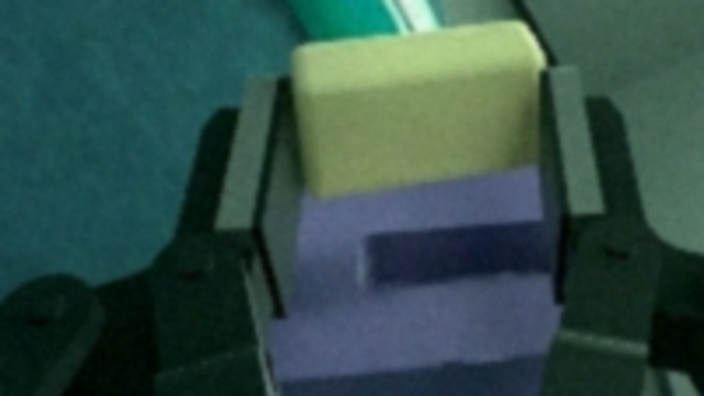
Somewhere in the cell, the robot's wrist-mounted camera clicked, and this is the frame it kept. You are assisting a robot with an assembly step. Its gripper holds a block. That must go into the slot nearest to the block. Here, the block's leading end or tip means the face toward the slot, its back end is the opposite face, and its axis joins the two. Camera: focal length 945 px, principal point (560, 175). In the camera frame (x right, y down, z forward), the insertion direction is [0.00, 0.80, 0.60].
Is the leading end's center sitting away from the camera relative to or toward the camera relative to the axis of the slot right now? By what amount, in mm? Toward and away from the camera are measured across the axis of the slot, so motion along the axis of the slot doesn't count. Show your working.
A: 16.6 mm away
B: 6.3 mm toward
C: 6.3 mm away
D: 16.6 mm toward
Leading end at (422, 165), slot at (466, 252)
Gap along the axis ≈ 28.4 mm
Pushed straight in, it lands at (434, 276)
Its miss has a component of 20.5 px toward the camera
Scale that way ≈ 3.25 px/mm
Offset = 20.5 / 3.25 = 6.3 mm
Final answer: B
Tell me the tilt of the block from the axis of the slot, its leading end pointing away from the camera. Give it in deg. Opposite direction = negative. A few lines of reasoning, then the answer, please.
If it were straight, the block would be seen about 54° from end-on
It's seen about 56° from end-on
Its back end leans 56 - 54 = 2° away from the camera, so its leading end points toward the camera
Final answer: -2
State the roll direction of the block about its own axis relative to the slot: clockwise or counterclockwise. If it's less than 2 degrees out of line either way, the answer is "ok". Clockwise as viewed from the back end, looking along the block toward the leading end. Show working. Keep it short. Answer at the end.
Across its leading end, its midline runs from (307, 182) to (531, 148)
Matched to the slot, that would run from (307, 171) to (535, 158)
So it's rolled about 10° counterclockwise
Final answer: counterclockwise
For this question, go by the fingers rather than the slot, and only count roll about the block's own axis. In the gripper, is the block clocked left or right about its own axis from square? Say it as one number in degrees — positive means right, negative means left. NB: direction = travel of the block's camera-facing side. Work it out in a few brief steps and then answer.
Across its leading end, its midline runs from (307, 182) to (531, 148)
Square in the fingers, that would run from (307, 170) to (535, 159)
So it's rolled about 11° right
Final answer: 11
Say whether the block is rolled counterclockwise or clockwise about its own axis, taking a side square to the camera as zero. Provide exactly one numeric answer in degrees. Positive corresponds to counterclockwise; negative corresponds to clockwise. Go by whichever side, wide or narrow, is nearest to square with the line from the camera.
8
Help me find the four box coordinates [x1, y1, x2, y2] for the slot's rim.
[355, 217, 579, 290]
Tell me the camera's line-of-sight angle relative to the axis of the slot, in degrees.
48 degrees
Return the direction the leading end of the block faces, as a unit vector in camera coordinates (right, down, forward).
[-0.02, 0.82, 0.57]
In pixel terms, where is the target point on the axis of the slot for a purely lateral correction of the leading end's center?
(458, 142)
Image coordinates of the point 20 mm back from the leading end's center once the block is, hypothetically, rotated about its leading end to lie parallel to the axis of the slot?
(412, 72)
